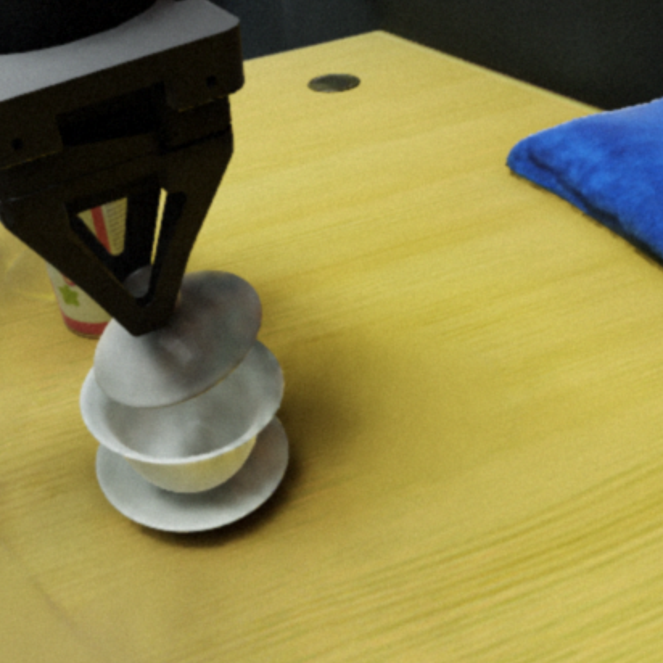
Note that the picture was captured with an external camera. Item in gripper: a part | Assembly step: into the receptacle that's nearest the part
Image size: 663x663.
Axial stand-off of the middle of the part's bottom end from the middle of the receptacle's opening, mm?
22.3 mm

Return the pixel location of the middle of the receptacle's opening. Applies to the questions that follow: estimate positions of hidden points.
(180, 384)

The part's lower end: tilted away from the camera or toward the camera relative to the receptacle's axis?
away

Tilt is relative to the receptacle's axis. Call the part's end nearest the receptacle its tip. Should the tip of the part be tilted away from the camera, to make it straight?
No

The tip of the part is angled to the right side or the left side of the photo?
It is angled to the right side.

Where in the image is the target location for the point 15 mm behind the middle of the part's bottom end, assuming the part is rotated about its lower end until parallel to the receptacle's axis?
(170, 306)

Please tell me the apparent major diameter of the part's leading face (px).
183

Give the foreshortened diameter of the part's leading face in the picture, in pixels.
115

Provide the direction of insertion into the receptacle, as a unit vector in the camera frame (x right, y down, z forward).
[0.11, 0.72, 0.69]

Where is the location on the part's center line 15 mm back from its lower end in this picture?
(160, 311)

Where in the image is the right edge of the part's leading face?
(261, 302)

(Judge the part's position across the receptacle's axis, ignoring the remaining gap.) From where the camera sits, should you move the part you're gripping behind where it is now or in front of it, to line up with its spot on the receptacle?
In front
